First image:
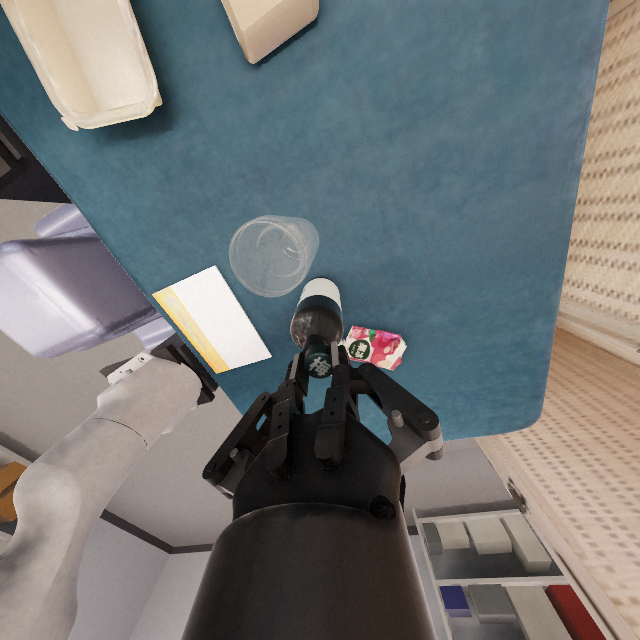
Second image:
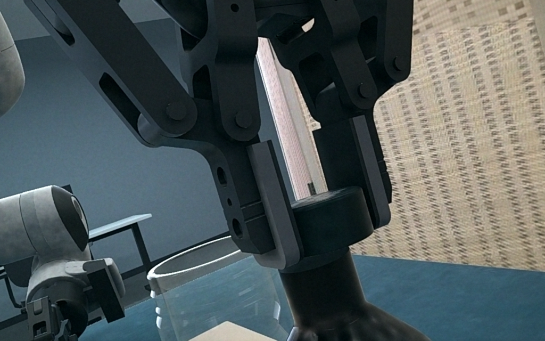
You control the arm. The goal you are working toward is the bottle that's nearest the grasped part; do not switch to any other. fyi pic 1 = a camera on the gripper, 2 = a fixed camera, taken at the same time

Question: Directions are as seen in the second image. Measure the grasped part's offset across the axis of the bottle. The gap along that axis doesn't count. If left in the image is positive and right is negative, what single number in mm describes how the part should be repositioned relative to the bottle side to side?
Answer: +6 mm
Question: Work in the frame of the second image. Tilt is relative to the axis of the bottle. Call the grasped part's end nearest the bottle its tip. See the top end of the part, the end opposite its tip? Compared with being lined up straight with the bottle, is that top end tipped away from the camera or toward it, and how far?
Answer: Away from the camera, 2 degrees.
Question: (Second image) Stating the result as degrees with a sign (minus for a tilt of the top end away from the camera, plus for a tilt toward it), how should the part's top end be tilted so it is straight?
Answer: +2°
